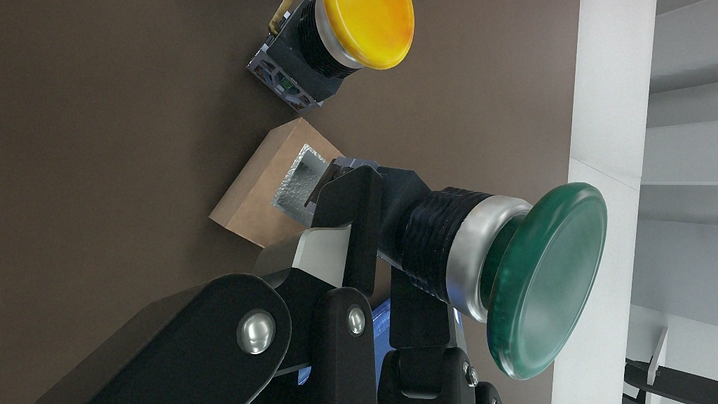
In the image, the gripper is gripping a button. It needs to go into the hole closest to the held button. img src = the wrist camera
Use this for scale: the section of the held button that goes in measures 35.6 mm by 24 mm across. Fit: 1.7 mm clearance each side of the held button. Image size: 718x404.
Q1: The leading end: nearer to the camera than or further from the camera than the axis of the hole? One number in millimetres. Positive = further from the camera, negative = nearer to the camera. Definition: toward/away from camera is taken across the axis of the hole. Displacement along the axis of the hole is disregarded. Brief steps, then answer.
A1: Leading end at x=347, y=204, hole at x=324, y=199
Gap along the axis ≈ 16.3 mm
Pushed straight in, it lands at x=327, y=201
Its miss has a component of 3.5 px further from the camera
Scale that way ≈ 1.86 px/mm
Offset = 3.5 / 1.86 = 1.9 mm
Final answer: 1.9
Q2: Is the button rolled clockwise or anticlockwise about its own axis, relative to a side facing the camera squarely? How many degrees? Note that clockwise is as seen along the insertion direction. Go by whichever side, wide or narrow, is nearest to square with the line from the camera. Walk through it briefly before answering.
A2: Across its leading end, its midline runs from x=333, y=226 to x=361, y=182
Square to the camera, that would run from x=337, y=228 to x=357, y=179
So it's rolled about 13° clockwise
Final answer: 13° clockwise
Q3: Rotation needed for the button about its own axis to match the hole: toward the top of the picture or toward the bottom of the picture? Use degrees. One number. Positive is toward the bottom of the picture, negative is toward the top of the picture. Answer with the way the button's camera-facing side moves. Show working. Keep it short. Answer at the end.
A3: Across its leading end, its midline runs from x=333, y=226 to x=361, y=182
Matched to the hole, that would run from x=332, y=226 to x=361, y=182
So it's rolled about 1° toward the bottom of the picture
Final answer: -1
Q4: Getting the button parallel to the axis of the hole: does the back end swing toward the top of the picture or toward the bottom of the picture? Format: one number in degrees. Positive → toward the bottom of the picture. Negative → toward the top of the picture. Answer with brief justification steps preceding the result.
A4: Leading end at x=347, y=204
50 mm back along its center line: x=444, y=242
If it were straight, that would be at x=453, y=216
The difference has a component of 26.7 px toward the bottom of the picture
At about 3.7 px/mm, that's 26.7 / 3.7 = 7.2 mm
Its back end leans asin(7.2 / 50) = 8° that way, so its leading end points toward the top of the picture
Final answer: -8
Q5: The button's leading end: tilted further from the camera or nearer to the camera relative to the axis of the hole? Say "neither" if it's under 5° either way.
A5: neither
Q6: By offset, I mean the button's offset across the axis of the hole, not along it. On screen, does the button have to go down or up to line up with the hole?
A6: Up
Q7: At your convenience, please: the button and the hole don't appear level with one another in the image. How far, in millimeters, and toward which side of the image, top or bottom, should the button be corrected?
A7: Toward the top, 1.0 mm
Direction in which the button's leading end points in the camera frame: [-0.56, -0.20, 0.81]
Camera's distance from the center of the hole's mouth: 12.5 cm
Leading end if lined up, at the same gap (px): x=344, y=201
